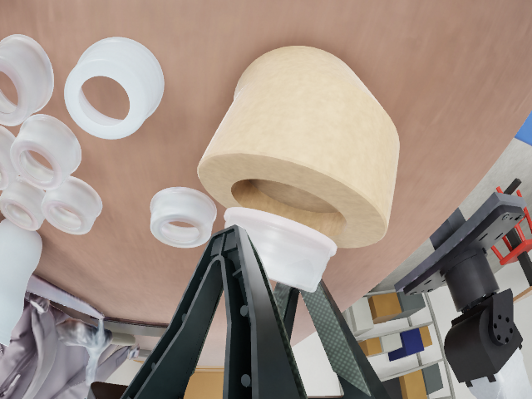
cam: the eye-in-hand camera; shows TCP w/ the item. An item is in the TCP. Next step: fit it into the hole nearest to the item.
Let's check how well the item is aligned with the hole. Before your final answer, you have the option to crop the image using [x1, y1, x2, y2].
[190, 110, 430, 350]
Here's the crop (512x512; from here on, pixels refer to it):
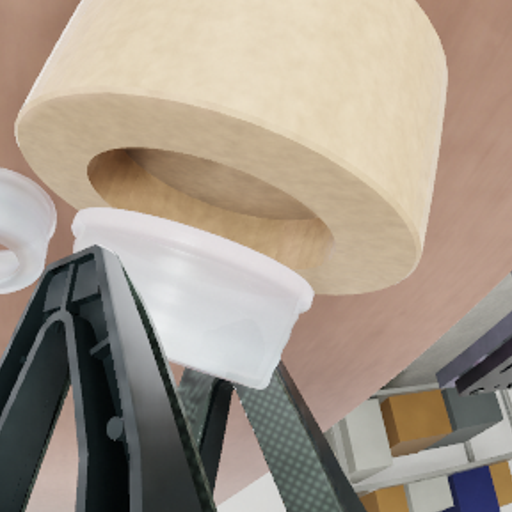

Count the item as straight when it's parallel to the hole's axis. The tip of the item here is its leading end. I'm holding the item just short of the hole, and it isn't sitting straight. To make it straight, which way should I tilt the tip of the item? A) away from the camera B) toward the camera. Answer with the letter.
A

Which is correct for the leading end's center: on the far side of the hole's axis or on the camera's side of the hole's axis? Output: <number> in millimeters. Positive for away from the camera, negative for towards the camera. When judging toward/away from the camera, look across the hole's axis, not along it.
4.6

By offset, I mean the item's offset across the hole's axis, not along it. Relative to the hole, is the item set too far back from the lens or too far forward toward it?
Too far back from the lens, 4.6 mm.
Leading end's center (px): x=193, y=258
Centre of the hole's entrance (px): x=208, y=217
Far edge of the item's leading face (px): x=186, y=277
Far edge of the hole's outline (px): x=196, y=251
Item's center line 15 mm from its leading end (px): x=165, y=338
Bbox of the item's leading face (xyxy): [76, 206, 314, 300]
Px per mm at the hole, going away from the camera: 1.9
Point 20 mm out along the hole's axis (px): x=169, y=325
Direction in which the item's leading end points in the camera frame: [0.33, -0.90, 0.28]

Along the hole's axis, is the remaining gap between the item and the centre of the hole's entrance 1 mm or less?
No
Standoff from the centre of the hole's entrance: 6.6 mm
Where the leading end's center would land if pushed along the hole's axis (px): x=205, y=225
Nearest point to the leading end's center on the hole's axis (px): x=195, y=251
